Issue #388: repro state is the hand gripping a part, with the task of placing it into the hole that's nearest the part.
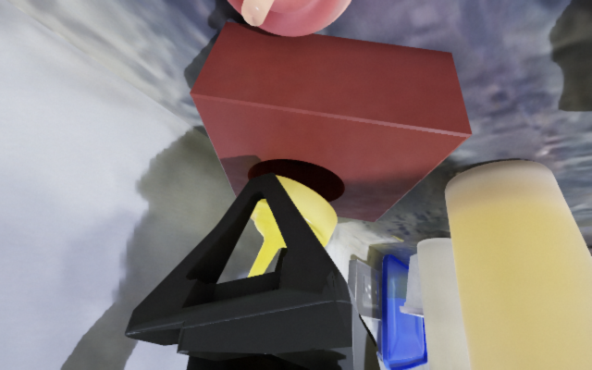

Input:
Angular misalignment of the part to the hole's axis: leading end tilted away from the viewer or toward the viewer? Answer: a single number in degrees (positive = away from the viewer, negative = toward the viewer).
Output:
3
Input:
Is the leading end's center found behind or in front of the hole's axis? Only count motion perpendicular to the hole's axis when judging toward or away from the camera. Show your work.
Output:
Leading end at [294, 203], hole at [295, 185]
Gap along the axis ≈ 9.1 mm
Pushed straight in, it lands at [296, 190]
Its miss has a component of 4.9 px away from the viewer
Scale that way ≈ 0.71 px/mm
Offset = 4.9 / 0.71 = 6.9 mm
So: Behind
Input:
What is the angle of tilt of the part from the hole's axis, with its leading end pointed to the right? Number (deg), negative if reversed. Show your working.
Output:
Leading end at [294, 203]
30 mm back along its center line: [270, 246]
If it were straight, that would be at [286, 252]
The difference has a component of 16.4 px to the left
At about 1.79 px/mm, that's 16.4 / 1.79 = 9.2 mm
Its tail end leans asin(9.2 / 30) = 18° that way, so its leading end points to the right
So: 18
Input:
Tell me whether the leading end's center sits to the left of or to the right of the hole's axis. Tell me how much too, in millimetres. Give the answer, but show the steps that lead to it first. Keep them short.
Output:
Leading end at [294, 203], hole at [295, 185]
Gap along the axis ≈ 9.1 mm
Pushed straight in, it lands at [296, 190]
Its miss has a component of 1.9 px to the right
Scale that way ≈ 1.6 px/mm
Offset = 1.9 / 1.6 = 1.2 mm
So: Right, 1.2 mm
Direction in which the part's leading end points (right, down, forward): [0.44, -0.76, 0.48]
